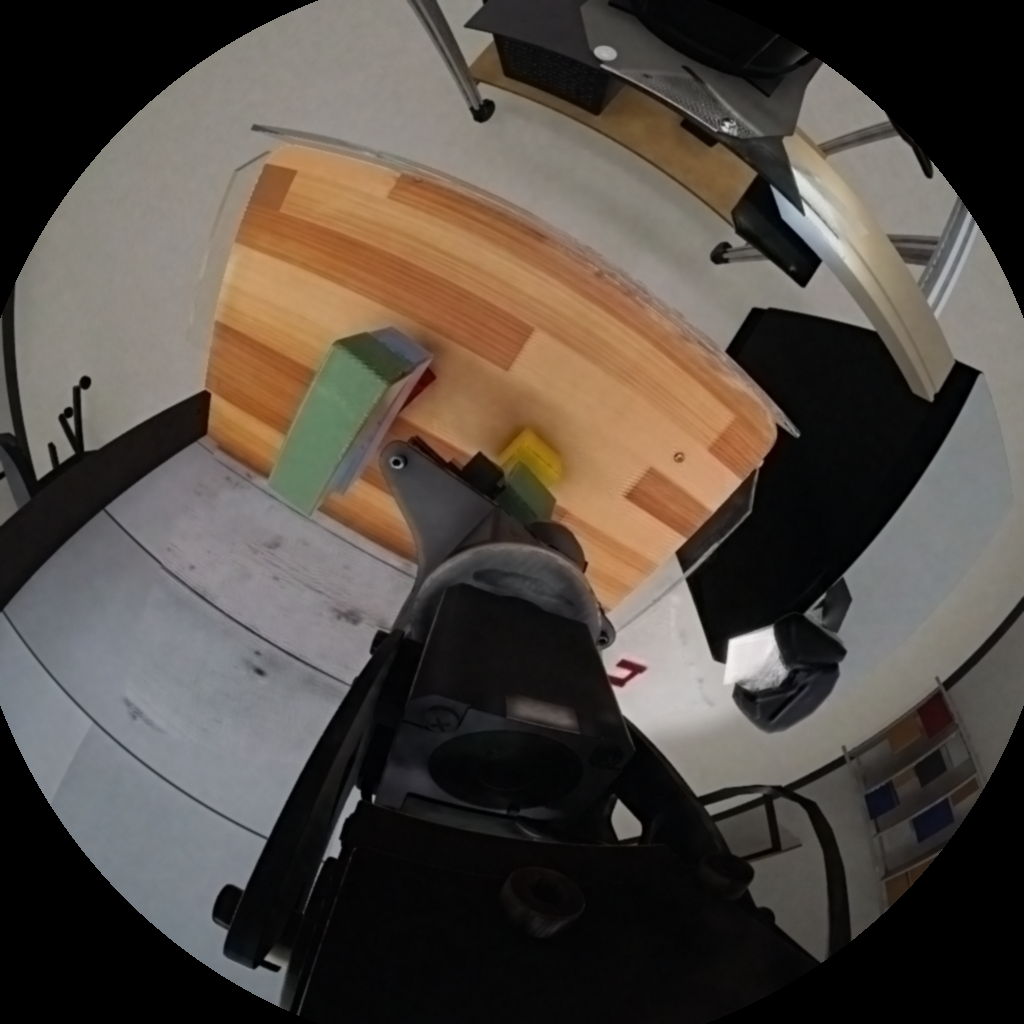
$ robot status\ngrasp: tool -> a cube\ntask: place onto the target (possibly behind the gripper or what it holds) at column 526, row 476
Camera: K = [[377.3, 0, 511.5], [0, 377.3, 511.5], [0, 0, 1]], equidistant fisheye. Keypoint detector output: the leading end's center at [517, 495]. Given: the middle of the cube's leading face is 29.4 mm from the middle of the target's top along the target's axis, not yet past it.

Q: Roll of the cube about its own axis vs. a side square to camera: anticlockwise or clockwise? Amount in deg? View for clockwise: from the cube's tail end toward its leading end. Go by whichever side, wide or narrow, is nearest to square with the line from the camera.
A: 24° clockwise
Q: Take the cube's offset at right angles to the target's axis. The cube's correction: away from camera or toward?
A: Away from the camera.
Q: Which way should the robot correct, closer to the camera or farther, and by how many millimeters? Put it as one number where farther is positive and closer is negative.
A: +4.2 mm
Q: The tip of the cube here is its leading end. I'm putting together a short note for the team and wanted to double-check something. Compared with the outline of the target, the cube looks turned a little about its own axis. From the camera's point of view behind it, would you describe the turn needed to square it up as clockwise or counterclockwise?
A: Counterclockwise
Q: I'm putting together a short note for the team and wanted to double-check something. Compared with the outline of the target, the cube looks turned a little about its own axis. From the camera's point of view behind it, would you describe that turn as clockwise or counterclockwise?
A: Clockwise
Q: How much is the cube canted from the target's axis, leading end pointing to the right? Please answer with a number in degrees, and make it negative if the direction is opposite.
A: +9
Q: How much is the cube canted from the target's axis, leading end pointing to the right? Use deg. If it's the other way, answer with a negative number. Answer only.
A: +9
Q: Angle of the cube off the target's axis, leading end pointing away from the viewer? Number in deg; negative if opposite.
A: +2
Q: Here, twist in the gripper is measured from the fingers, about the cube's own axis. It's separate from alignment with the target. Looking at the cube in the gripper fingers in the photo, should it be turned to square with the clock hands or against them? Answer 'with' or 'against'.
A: against
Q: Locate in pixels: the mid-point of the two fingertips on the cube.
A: [507, 508]
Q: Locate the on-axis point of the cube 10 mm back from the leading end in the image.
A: [513, 504]
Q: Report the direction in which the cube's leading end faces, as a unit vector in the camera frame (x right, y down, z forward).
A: [0.24, -0.49, 0.84]
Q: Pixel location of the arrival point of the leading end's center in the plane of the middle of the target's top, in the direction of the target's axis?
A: [522, 469]
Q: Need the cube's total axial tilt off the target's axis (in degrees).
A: 9
